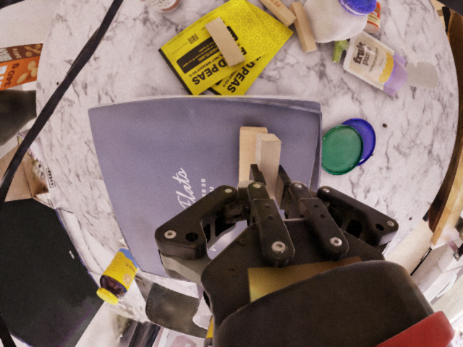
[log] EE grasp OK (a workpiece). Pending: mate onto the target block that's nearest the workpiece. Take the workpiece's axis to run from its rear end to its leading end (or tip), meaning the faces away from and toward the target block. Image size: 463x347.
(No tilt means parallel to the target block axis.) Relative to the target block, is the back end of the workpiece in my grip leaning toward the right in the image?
Yes
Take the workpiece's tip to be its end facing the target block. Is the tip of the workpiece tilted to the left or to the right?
The tip is tilted to the left.
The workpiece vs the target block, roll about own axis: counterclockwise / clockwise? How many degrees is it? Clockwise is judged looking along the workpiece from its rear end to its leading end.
Clockwise, 1°
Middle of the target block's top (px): (251, 167)
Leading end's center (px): (262, 174)
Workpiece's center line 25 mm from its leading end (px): (267, 187)
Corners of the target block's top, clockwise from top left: (239, 129), (267, 130), (262, 200), (238, 199)
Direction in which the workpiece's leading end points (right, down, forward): [-0.03, -0.39, 0.92]
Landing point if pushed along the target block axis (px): (261, 166)
